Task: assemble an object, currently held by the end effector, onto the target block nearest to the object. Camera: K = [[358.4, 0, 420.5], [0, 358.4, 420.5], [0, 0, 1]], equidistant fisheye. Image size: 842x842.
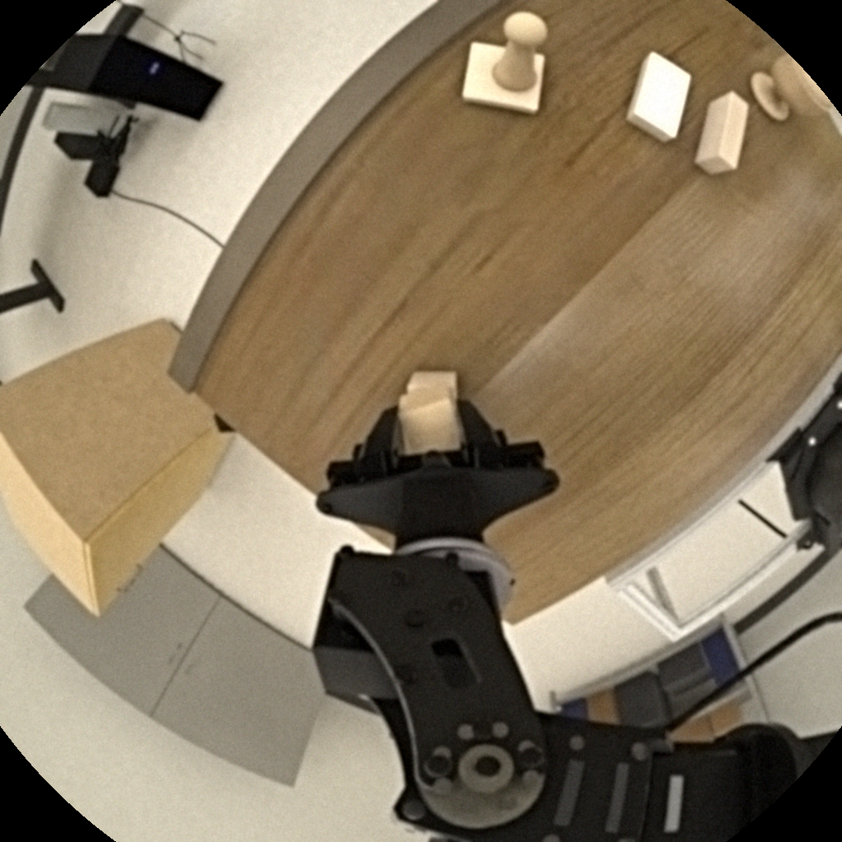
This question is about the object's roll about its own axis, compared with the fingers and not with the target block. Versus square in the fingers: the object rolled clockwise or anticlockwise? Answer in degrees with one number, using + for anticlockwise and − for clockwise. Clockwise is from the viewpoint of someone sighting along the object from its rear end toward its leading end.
+12
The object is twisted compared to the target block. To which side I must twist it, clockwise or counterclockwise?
Clockwise
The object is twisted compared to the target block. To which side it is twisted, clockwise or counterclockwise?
Counterclockwise
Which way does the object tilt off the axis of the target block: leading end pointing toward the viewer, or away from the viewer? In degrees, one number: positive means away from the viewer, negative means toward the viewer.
+3
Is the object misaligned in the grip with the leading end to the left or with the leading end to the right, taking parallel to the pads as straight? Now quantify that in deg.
0 degrees
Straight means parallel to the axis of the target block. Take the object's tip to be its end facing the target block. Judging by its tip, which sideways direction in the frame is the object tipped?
Left
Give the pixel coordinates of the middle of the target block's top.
x=431, y=407
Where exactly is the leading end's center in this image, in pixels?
x=430, y=409
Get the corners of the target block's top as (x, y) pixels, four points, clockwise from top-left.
x=407, y=385, x=454, y=385, x=454, y=428, x=410, y=427
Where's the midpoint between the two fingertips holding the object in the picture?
x=432, y=424
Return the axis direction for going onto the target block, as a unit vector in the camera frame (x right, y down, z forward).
[0.13, -0.43, 0.89]
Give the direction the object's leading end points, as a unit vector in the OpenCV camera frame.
[0.00, -0.42, 0.91]
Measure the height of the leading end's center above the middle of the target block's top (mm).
4.0
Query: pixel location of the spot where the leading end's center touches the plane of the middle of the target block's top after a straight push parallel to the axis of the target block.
x=431, y=407
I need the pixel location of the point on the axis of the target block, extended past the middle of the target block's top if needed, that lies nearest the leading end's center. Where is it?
x=430, y=410
